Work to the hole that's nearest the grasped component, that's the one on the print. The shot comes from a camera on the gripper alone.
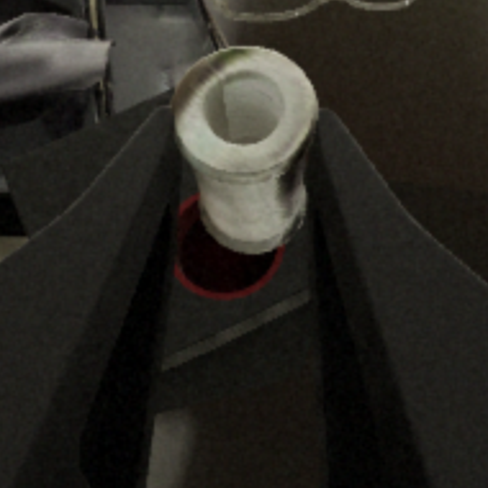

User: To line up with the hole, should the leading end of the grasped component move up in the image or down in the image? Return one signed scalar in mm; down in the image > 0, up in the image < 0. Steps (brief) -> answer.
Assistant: Leading end at [253, 204], hole at [224, 242]
Gap along the axis ≈ 39.3 mm
Pushed straight in, it lands at [258, 243]
Its miss has a component of 1.9 px down in the image
Scale that way ≈ 3.7 px/mm
Offset = 1.9 / 3.7 = 0.5 mm
Answer: -0.5
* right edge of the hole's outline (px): [278, 241]
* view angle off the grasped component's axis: 16°
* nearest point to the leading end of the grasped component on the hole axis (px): [210, 202]
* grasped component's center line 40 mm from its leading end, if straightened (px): [243, 137]
